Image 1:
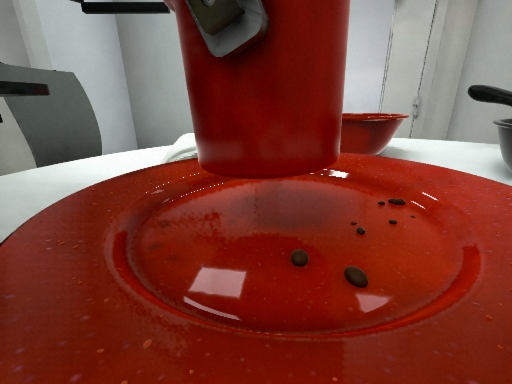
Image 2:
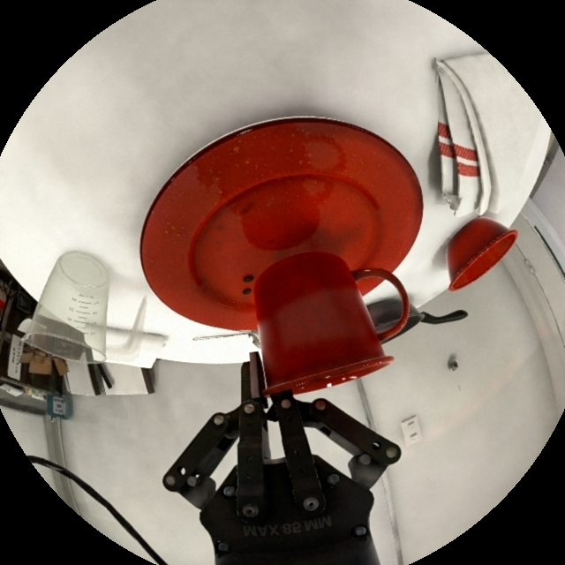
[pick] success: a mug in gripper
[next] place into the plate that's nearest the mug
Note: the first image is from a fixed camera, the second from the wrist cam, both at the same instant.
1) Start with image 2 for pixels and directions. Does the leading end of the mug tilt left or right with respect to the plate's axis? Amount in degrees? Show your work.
Leading end at [301, 283]
50 mm back along its center line: [318, 341]
If it were straight, that would be at [319, 341]
The difference has a component of 1.5 px left
At about 1.4 px/mm, that's 1.5 / 1.4 = 1.1 mm
Its back end leans asin(1.1 / 50) = 1° that way, so its leading end points right
=> Right, 1 degree
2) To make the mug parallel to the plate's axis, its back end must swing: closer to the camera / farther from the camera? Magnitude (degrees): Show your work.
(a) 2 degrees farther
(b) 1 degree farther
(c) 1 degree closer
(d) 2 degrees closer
If it were straight, the mug would be seen about 61° from end-on
It's seen about 59° from end-on
Its back end leans 61 - 59 = 2° closer to the camera, so its leading end points farther from the camera
=> a
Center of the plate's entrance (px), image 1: [269, 189]
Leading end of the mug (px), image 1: [268, 159]
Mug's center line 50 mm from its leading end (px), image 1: [263, 65]
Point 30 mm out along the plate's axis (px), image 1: [269, 140]
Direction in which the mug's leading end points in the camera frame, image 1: [0.06, 0.93, 0.35]
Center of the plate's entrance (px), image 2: [296, 265]
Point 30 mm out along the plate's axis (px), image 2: [306, 295]
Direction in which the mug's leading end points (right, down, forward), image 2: [-0.19, -0.82, 0.55]
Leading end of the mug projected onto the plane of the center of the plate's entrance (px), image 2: [296, 265]
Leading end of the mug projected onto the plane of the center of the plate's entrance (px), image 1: [267, 190]
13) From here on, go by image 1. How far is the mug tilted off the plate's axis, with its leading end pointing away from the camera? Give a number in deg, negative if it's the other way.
1
